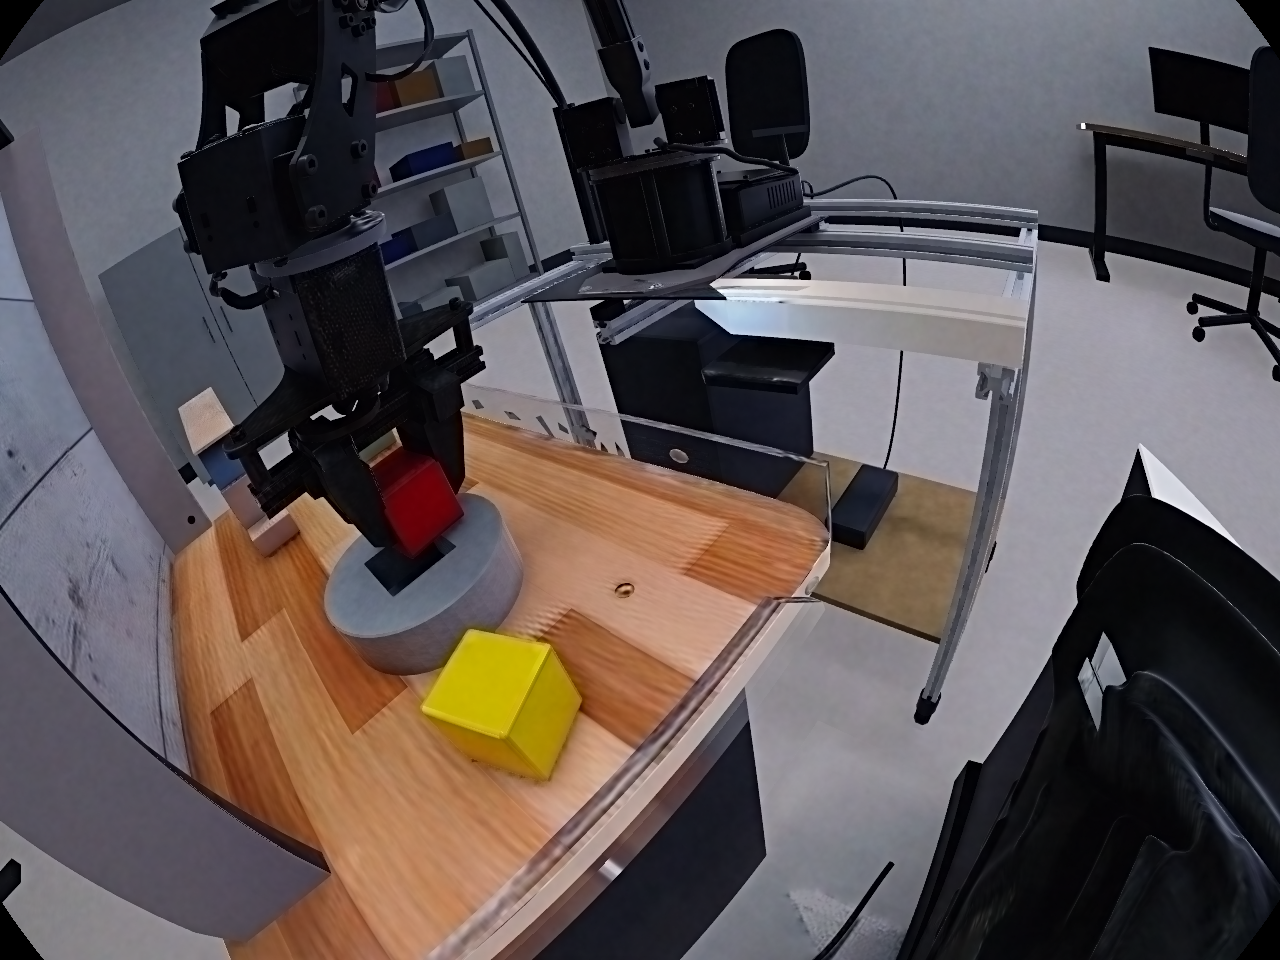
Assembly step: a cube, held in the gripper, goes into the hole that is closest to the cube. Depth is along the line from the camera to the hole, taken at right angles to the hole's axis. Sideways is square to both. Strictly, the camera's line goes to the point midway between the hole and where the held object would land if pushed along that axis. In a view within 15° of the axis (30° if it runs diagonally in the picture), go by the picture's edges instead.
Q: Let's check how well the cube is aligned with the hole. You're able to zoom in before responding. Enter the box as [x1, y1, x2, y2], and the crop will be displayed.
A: [310, 430, 550, 670]
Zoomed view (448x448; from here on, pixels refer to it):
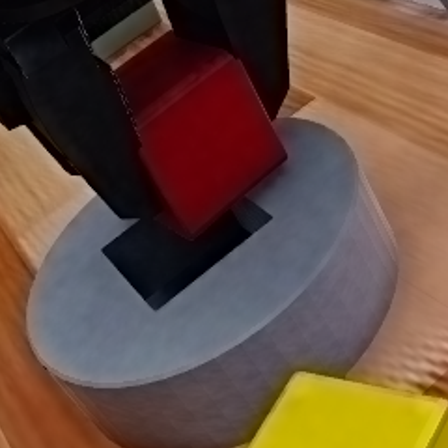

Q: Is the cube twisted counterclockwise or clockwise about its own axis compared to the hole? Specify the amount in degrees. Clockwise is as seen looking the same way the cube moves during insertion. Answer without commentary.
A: 6.0 degrees counterclockwise

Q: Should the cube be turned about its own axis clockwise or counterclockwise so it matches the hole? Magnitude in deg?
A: 6.0 degrees clockwise

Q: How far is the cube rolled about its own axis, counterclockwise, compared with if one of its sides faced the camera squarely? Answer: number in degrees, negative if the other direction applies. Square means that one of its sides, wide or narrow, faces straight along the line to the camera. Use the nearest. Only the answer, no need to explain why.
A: 17.5

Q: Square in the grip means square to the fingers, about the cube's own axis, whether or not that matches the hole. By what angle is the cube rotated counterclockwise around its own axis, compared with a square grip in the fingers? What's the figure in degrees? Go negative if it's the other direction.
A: -1.2

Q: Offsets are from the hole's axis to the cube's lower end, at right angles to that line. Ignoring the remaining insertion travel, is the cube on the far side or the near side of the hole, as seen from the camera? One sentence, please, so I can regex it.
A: It is on the far side.

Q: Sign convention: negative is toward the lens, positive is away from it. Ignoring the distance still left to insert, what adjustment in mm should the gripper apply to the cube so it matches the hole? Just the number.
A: -10.5

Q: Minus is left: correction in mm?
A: -10.6 mm

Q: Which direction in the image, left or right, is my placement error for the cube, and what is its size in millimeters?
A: Right, 10.6 mm
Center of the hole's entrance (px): (182, 234)
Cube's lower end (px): (208, 183)
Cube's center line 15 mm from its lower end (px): (177, 128)
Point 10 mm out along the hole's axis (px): (159, 198)
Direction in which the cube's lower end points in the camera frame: [0.23, 0.80, 0.55]
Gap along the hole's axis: 1.1 mm
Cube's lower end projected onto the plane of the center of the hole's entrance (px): (210, 187)
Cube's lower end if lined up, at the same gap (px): (179, 230)
